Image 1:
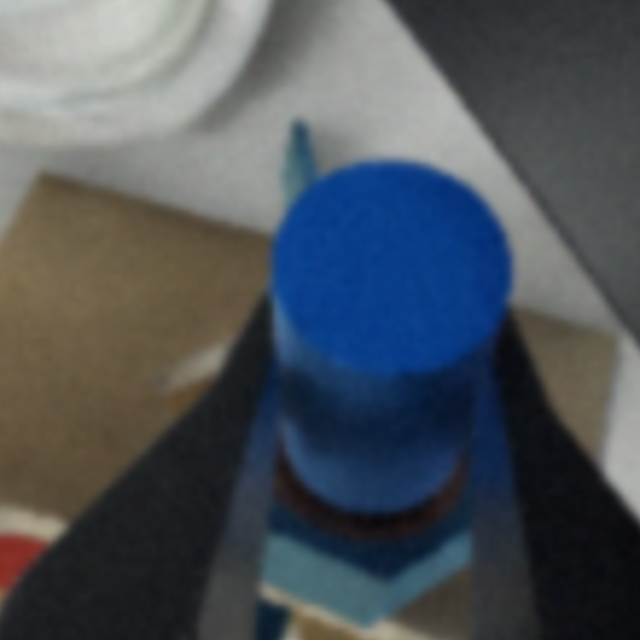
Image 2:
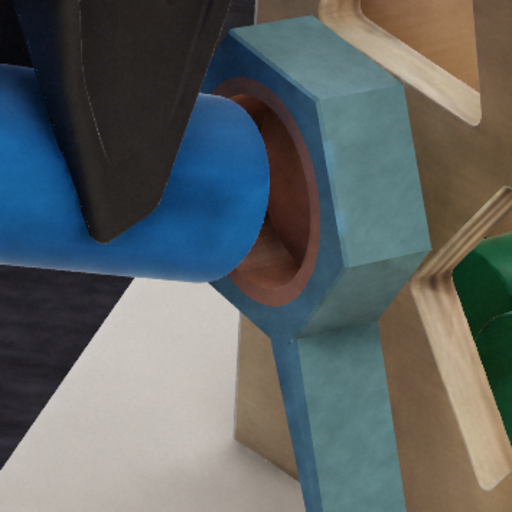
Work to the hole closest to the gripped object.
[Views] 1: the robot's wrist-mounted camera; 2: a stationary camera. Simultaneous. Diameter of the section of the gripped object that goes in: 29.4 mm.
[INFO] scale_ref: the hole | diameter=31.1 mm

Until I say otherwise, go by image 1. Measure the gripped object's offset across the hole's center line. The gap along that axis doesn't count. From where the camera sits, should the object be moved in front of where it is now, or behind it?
behind
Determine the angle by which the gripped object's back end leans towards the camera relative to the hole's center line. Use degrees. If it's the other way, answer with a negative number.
18
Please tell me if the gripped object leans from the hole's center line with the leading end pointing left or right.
right
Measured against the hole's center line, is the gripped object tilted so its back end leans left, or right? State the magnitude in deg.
left, 5 deg
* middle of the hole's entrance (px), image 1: [361, 446]
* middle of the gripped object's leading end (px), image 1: [373, 426]
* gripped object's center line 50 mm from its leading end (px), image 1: [389, 296]
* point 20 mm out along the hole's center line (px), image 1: [388, 375]
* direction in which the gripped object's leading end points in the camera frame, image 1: [-0.06, 0.38, 0.92]
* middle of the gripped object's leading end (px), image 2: [207, 189]
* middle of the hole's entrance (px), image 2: [255, 192]
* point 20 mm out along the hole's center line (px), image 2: [147, 214]
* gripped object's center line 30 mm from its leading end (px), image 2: [58, 171]
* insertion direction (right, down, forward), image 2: [0.81, -0.18, 0.56]
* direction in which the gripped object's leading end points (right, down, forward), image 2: [0.69, 0.08, 0.72]
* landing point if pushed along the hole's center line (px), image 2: [254, 180]
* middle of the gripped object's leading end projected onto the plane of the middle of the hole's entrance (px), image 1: [362, 456]
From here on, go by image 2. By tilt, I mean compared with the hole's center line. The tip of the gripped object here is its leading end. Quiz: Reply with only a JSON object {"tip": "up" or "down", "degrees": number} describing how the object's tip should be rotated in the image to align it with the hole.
{"tip": "up", "degrees": 14}
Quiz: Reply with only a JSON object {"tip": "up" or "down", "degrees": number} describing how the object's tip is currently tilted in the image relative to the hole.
{"tip": "down", "degrees": 14}
